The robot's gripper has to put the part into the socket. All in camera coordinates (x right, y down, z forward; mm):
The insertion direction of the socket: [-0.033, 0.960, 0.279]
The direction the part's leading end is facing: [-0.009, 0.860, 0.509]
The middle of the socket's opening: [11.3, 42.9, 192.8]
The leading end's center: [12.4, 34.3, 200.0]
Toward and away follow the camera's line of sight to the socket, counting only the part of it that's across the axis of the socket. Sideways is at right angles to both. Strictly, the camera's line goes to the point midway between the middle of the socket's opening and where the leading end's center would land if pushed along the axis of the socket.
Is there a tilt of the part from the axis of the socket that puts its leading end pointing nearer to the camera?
no

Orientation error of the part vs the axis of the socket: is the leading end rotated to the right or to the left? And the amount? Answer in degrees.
0°

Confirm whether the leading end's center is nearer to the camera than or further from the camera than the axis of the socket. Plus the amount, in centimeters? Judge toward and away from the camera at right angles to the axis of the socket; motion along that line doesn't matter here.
further, 0.9 cm
